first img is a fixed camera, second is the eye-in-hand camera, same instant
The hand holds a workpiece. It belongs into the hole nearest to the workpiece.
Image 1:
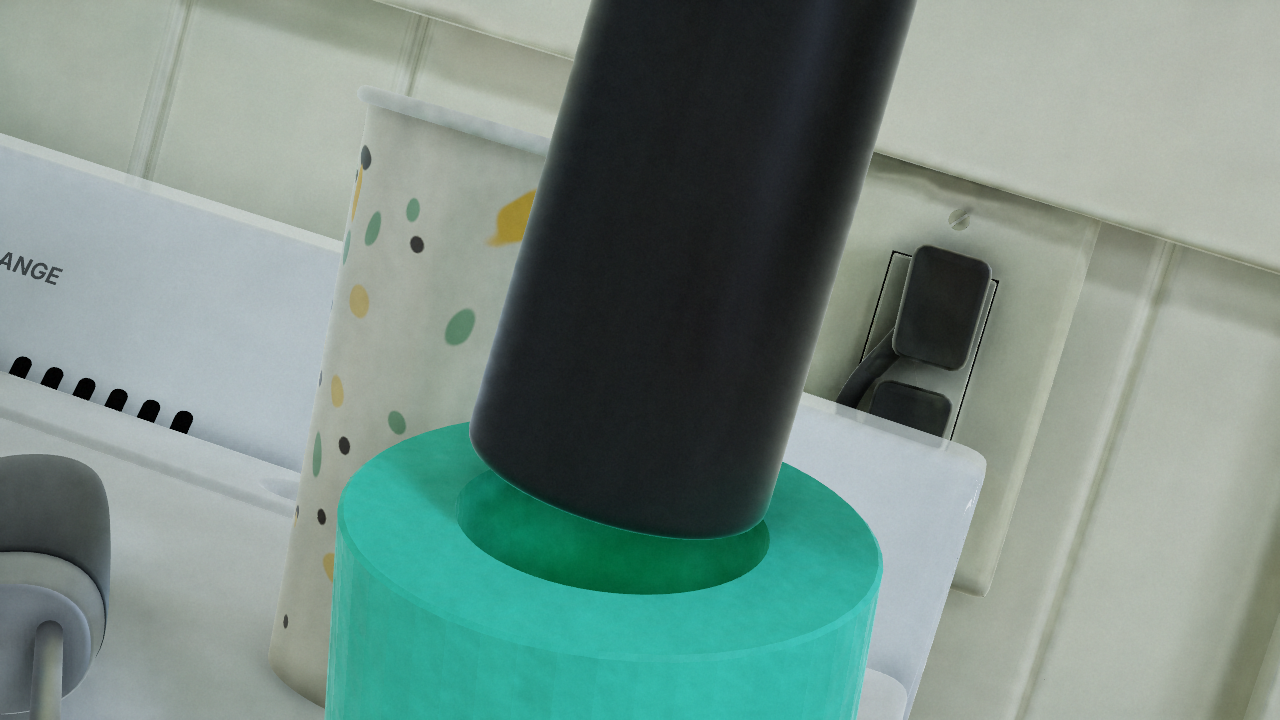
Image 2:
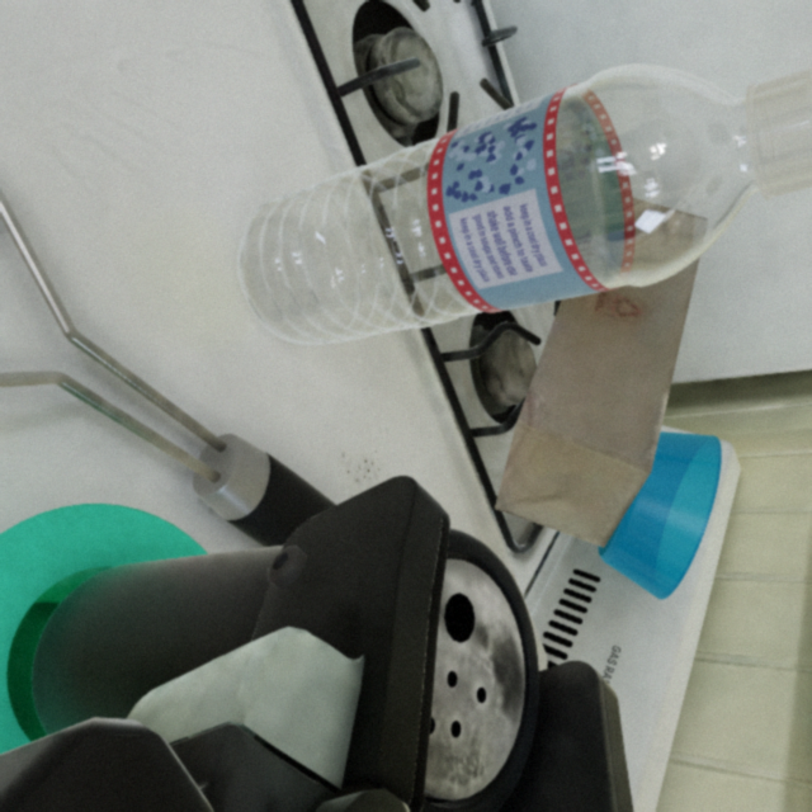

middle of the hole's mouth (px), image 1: (613, 518)
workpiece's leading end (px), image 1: (615, 478)
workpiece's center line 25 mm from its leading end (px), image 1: (666, 302)
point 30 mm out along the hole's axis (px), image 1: (638, 306)
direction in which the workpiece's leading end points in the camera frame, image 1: [-0.27, 0.93, 0.26]
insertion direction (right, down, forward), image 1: [-0.11, 0.93, 0.35]
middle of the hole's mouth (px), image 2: (111, 662)
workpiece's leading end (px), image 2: (129, 661)
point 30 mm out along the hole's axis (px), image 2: (183, 635)
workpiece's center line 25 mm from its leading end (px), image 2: (190, 663)
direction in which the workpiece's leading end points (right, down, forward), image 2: [-0.72, 0.22, 0.66]
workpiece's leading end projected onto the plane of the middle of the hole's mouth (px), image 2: (118, 665)
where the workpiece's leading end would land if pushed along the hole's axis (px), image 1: (611, 512)
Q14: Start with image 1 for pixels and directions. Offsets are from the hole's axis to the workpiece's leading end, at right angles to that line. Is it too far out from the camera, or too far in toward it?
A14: Too far out from the camera, 2 mm.
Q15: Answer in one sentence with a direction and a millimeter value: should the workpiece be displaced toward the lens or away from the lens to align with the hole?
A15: It should be displaced 2 mm toward the lens.
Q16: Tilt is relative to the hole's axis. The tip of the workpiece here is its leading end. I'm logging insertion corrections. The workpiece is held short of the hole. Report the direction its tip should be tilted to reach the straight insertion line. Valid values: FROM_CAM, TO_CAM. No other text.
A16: FROM_CAM
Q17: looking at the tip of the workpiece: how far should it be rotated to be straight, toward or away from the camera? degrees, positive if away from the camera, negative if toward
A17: +5.2°
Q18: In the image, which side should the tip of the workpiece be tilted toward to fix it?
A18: Right
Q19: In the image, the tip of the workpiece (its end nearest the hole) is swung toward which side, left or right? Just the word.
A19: left
